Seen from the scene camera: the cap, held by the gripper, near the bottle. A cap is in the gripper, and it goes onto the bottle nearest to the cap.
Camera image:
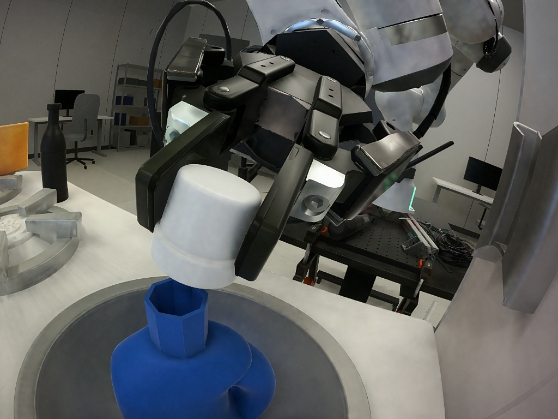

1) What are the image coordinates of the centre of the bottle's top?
(176, 296)
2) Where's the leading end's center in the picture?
(195, 257)
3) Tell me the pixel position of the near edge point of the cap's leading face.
(196, 288)
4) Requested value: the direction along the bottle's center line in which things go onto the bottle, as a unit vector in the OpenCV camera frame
[-0.18, 0.93, 0.33]
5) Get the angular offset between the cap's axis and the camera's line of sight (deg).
56
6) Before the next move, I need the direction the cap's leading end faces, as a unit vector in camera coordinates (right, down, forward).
[-0.40, 0.86, 0.31]
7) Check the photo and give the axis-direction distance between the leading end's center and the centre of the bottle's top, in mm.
15
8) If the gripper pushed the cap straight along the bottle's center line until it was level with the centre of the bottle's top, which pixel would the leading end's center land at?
(194, 299)
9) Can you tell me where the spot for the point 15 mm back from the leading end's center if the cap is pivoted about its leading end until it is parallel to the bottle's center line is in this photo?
(198, 205)
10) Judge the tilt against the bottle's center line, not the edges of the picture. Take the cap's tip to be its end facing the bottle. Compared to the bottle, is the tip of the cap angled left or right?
Left.
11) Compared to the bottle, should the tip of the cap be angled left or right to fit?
Right.
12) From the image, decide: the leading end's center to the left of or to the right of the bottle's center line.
Right
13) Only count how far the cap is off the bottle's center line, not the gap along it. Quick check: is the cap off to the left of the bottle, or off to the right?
It's off to the right.
